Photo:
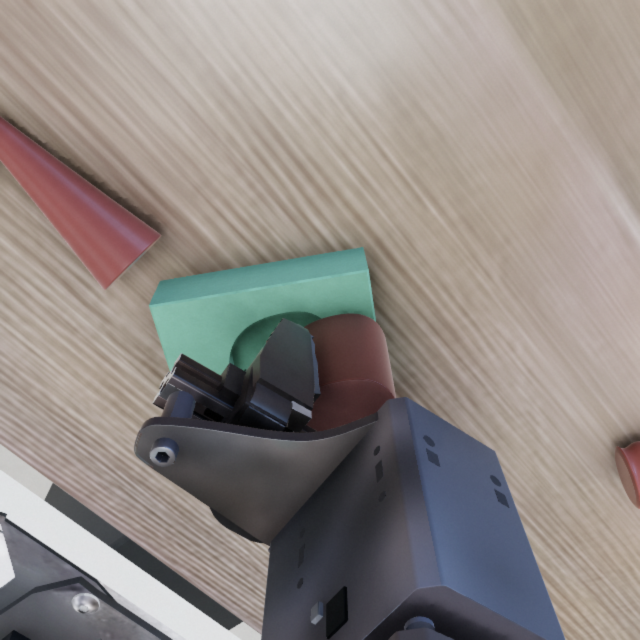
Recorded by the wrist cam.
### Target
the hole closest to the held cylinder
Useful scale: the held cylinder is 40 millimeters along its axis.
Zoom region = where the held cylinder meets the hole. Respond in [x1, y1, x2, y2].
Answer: [120, 190, 490, 560]
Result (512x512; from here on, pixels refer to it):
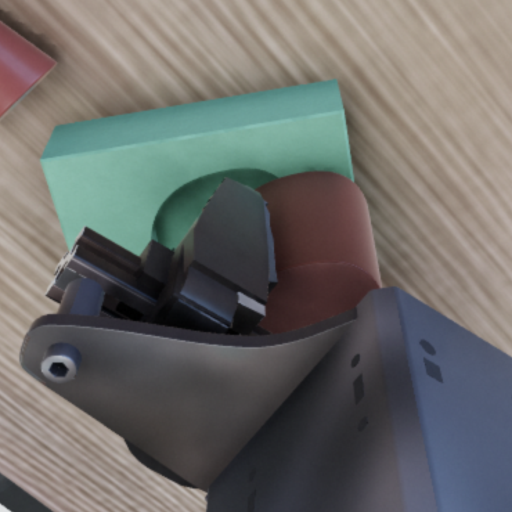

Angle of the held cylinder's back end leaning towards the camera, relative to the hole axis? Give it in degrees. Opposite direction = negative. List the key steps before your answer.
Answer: If it were straight, the held cylinder would be seen about 31° from end-on
It's seen about 31° from end-on
Its back end leans 31 - 31 = 0°
Answer: 0

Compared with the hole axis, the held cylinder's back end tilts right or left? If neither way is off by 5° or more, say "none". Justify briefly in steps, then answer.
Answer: Leading end at [298, 241]
30 mm back along its center line: [304, 315]
If it were straight, that would be at [305, 316]
The difference has a component of 0.4 px left
At about 4.76 px/mm, that's 0.4 / 4.76 = 0.1 mm
Its back end leans asin(0.1 / 30) = 0° that way
Answer: none

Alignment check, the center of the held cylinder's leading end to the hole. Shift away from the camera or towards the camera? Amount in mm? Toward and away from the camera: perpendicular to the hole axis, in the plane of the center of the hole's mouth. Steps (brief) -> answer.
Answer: Leading end at [298, 241], hole at [226, 243]
Gap along the axis ≈ 1.8 mm
Pushed straight in, it lands at [297, 238]
Its miss has a component of 3.3 px towards the camera
Scale that way ≈ 3.56 px/mm
Offset = 3.3 / 3.56 = 0.9 mm
Answer: away, 0.9 mm

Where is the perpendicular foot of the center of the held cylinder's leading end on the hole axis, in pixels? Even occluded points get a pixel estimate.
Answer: [226, 247]
